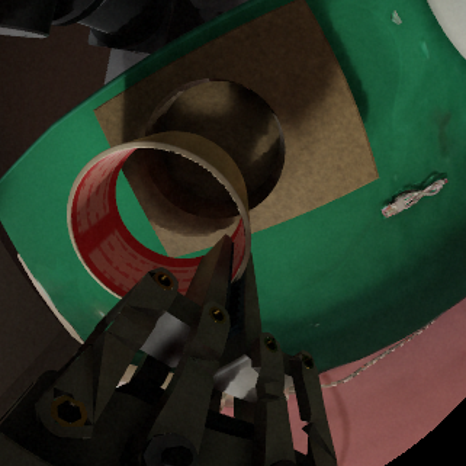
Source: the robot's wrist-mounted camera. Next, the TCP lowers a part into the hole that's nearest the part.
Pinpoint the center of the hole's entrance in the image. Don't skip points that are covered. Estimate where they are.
(211, 152)

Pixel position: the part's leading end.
(176, 201)

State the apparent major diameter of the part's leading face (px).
138

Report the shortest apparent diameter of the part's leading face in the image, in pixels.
126

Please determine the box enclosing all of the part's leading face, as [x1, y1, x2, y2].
[112, 131, 247, 261]

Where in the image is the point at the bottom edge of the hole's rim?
(209, 218)

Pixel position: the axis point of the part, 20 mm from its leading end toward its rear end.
(167, 214)

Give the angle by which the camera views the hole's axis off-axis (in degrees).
15

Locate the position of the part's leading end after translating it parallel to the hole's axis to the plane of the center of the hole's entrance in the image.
(181, 194)

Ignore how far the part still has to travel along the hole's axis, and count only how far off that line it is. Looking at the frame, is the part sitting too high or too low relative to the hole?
Too low

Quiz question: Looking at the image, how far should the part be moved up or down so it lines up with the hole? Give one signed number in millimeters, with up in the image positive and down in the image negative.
+27.6 mm

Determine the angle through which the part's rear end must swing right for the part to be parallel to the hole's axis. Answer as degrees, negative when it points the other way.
-3

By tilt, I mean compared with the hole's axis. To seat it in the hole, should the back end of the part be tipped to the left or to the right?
left

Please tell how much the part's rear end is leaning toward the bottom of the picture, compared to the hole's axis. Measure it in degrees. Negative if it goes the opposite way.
-4
